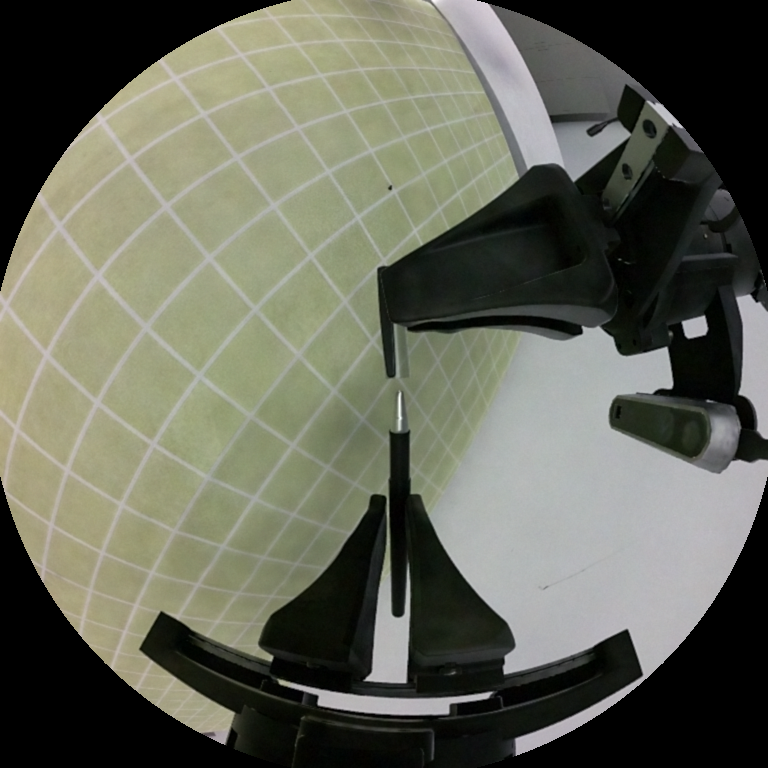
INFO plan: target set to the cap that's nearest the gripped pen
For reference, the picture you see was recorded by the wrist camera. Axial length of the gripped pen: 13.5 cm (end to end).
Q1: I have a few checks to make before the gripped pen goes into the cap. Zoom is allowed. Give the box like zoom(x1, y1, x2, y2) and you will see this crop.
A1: zoom(340, 330, 470, 460)
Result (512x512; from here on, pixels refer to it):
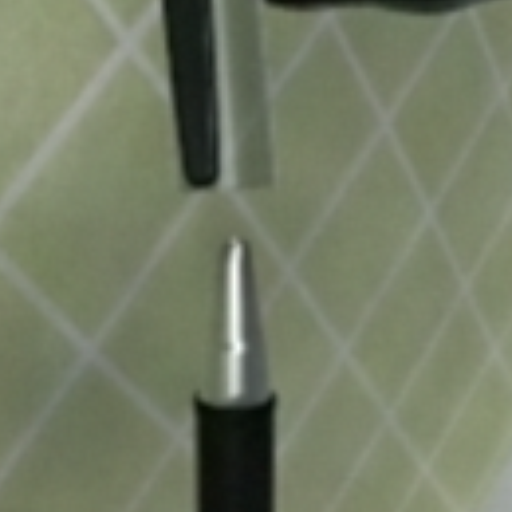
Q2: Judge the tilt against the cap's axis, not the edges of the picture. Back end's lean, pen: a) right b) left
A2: b
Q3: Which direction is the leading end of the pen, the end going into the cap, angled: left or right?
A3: right
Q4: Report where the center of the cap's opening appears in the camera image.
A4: [227, 190]
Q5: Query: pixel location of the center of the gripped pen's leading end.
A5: [233, 240]
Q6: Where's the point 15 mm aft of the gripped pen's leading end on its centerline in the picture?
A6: [234, 391]
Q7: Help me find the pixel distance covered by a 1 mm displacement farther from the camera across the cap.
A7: 0.4
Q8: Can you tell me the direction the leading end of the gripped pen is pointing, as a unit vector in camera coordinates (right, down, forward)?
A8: [-0.02, -0.99, -0.14]
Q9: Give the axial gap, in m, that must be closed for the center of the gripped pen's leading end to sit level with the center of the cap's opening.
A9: 0.0048 m
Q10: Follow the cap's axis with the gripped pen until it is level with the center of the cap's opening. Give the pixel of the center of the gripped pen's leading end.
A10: [229, 190]
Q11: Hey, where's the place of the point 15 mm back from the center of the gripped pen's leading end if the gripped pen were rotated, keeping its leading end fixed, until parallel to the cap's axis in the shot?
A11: [245, 396]
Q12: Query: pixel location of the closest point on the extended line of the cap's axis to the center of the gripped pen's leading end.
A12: [231, 241]
